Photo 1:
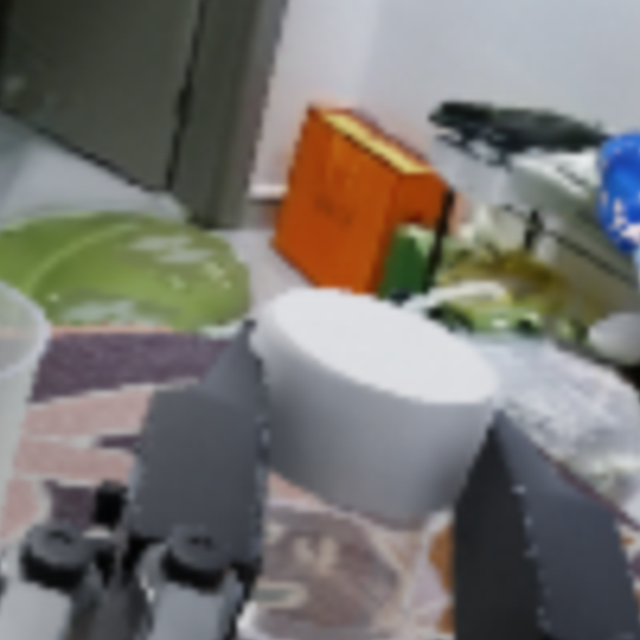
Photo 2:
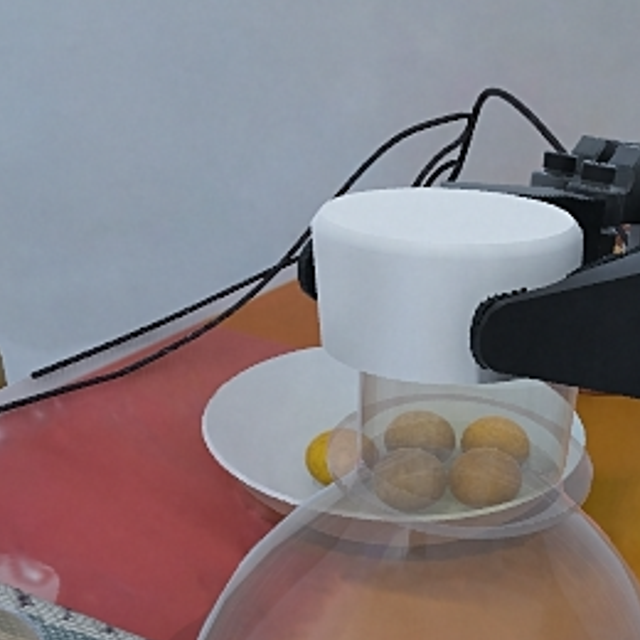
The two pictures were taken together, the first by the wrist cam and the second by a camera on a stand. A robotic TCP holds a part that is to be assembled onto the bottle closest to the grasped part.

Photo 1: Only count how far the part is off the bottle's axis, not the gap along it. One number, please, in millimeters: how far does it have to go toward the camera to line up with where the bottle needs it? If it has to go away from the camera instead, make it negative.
+3 mm
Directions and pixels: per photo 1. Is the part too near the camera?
No
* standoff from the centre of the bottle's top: 16 mm
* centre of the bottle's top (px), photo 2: (463, 447)
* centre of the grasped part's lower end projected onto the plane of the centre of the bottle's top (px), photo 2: (442, 450)
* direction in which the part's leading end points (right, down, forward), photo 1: [-0.32, 0.86, 0.38]
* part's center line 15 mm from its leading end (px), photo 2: (449, 217)
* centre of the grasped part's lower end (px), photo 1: (345, 447)
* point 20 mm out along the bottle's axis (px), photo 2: (475, 311)
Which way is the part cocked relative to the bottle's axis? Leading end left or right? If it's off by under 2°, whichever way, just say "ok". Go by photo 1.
left
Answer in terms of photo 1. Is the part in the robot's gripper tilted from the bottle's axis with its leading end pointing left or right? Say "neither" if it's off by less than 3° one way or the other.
left
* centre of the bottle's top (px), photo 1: (313, 564)
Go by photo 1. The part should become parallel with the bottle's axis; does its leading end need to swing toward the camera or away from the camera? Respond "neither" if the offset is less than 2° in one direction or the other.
neither
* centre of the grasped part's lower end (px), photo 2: (451, 338)
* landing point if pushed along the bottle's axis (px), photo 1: (319, 553)
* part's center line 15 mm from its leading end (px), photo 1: (384, 346)
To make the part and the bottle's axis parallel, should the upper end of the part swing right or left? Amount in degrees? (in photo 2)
right, 5.1°
